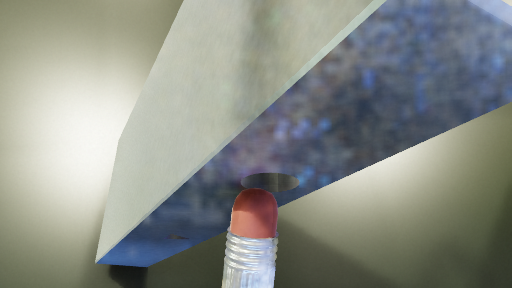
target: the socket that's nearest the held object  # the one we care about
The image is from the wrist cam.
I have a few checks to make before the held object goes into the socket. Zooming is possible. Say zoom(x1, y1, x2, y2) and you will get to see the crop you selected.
zoom(170, 128, 330, 288)
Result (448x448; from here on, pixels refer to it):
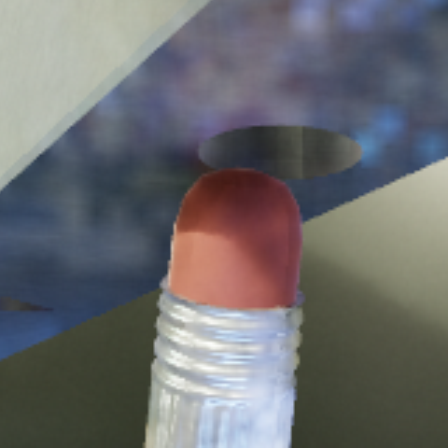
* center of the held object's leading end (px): [245, 170]
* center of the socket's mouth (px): [280, 154]
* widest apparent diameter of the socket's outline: 164 px
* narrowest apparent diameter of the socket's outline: 55 px
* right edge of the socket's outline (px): [362, 155]
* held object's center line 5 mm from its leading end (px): [235, 266]
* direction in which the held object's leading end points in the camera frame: [0.10, -0.99, -0.03]
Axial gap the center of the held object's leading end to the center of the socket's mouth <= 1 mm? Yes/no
yes
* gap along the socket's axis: 1 mm
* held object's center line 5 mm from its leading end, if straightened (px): [243, 267]
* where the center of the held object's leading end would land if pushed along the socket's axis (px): [245, 157]
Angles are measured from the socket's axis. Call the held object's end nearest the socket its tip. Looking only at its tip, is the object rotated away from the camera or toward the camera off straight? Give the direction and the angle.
Toward the camera, 26.9°
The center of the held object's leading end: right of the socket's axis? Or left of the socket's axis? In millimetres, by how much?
2 mm left
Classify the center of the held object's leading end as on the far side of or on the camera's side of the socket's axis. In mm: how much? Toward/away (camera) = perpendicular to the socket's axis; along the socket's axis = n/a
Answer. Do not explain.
1 mm to the far side
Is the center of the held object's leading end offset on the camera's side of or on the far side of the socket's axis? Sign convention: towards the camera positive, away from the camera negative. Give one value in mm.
-1
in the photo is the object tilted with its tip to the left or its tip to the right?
right
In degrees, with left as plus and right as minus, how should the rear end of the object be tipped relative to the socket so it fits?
-5.5°
